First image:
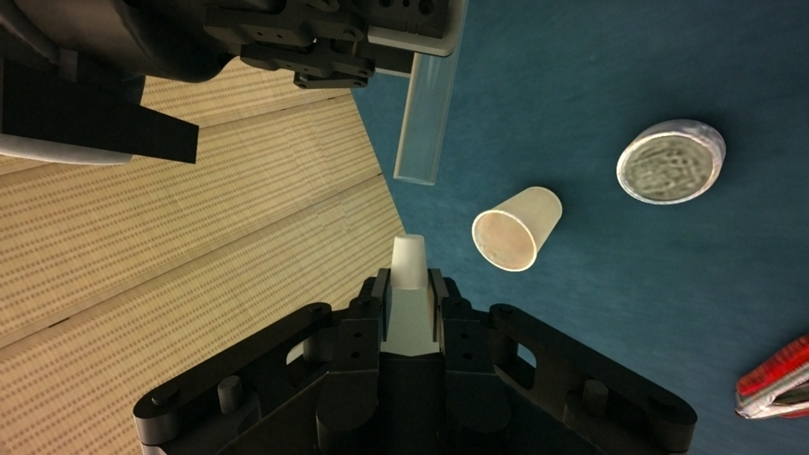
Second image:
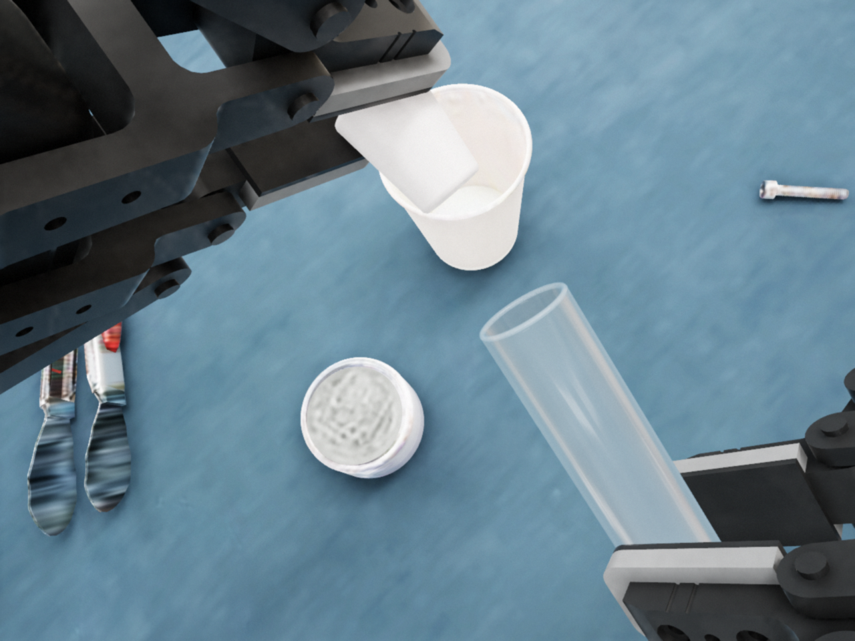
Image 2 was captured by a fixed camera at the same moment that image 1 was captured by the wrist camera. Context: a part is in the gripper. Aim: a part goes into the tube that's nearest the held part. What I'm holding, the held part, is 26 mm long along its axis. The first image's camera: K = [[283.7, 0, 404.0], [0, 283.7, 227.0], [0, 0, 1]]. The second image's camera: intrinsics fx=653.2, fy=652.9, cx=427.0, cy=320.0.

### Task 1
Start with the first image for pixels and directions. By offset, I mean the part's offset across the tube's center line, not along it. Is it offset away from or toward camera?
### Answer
Away
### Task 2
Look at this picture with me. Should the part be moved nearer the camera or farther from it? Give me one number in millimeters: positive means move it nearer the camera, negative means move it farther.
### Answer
+5.1 mm
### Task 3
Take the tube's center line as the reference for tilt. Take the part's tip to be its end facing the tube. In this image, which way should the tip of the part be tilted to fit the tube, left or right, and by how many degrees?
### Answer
Right, 10 degrees
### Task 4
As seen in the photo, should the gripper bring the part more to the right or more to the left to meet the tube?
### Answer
It should bring it more to the left.
